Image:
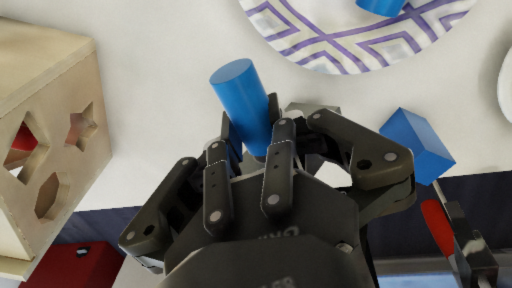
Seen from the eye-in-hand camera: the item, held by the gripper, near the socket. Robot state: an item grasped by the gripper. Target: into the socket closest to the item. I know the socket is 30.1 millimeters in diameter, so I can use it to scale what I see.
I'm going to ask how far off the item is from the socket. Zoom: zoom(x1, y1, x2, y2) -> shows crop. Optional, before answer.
zoom(150, 60, 320, 230)
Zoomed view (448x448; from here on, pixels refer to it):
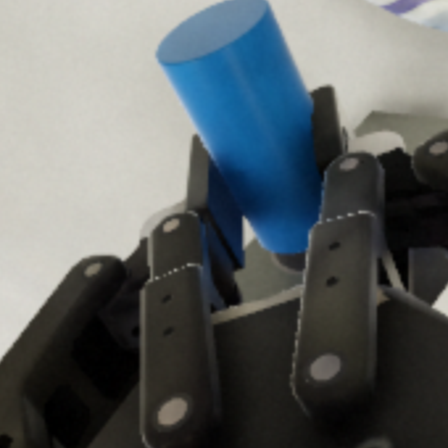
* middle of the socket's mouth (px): [322, 233]
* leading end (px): [305, 217]
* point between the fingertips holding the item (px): [275, 139]
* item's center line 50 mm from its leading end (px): [229, 64]
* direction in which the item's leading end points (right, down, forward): [0.39, 0.73, 0.57]
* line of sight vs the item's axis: 54.6 deg
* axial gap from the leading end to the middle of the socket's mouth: 11.0 mm
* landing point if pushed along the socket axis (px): [319, 245]
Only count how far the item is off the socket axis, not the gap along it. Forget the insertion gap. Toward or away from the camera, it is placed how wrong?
Too much toward the camera
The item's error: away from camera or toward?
Toward the camera.
